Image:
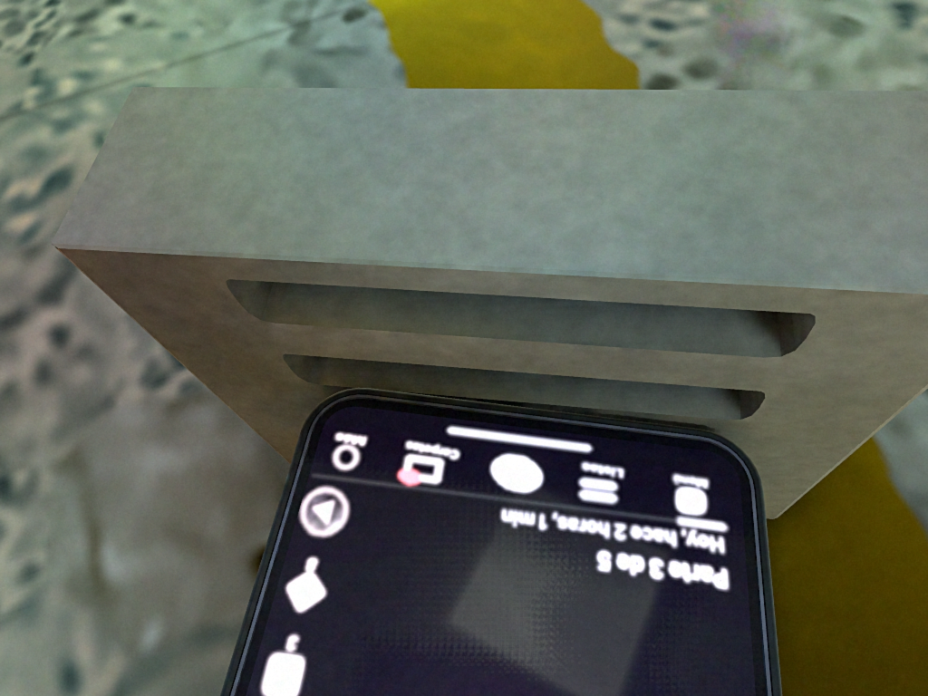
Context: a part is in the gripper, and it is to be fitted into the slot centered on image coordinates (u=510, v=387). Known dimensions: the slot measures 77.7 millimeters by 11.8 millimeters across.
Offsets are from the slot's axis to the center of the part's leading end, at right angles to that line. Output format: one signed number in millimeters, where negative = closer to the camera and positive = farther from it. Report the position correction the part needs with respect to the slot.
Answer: -9.6
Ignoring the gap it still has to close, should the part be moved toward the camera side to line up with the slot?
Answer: Yes
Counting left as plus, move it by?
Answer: 3.8 mm
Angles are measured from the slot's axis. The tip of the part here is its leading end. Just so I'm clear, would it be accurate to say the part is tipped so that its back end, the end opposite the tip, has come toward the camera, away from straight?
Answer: Yes
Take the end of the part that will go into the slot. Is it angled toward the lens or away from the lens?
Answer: Away from the lens
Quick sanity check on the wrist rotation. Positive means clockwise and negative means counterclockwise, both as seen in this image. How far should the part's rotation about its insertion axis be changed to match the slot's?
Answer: -5°
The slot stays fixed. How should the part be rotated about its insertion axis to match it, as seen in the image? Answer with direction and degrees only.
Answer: counterclockwise 5 degrees
